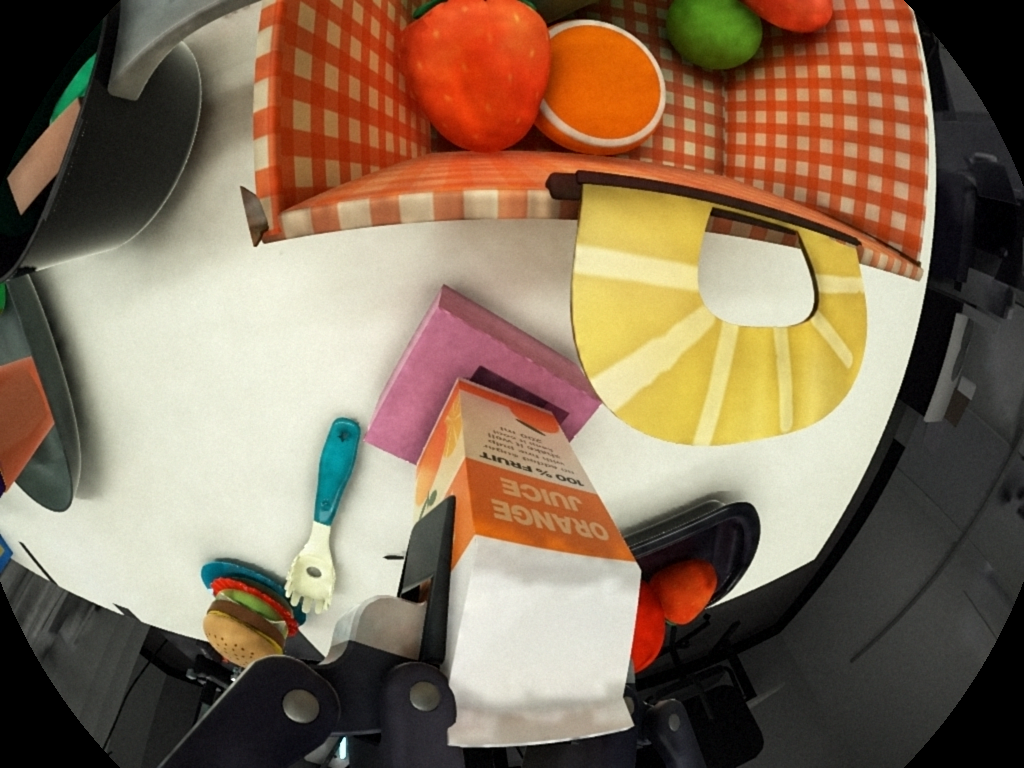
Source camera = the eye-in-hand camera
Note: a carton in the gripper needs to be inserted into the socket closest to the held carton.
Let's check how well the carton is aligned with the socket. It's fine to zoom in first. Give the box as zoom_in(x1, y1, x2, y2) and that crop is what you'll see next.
zoom_in(230, 188, 810, 768)
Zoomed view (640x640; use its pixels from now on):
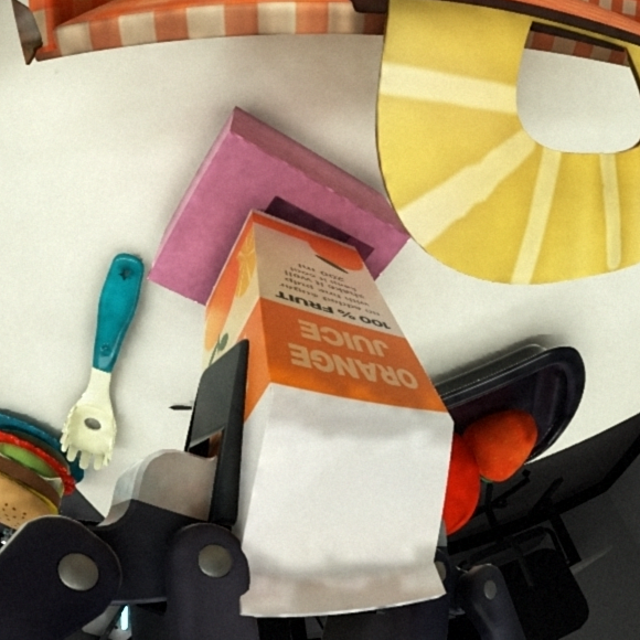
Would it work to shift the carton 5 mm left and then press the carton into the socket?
Not yet. That move goes the wrong way. Swing the carton's rear end 3° left and 4° away from the camera, pivoting on its leading end. Roll it 7° clockwise, as seen from its rear end. Move the carton 5 mm right. Then guide it straight in.
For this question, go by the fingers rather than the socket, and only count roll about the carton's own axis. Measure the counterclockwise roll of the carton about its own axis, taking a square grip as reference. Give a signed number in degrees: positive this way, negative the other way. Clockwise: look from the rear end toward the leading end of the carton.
9
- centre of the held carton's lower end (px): (279, 276)
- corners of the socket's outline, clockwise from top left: (274, 193), (374, 248), (308, 329), (213, 287)
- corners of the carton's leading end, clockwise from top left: (250, 206), (355, 247), (304, 334), (205, 304)
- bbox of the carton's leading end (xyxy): [205, 206, 355, 334]
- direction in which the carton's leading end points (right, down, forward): [-0.17, -0.38, 0.91]
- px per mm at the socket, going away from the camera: 2.4
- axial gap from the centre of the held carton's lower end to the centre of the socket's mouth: 3 mm
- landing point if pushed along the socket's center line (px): (278, 271)
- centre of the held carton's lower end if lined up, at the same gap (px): (294, 273)
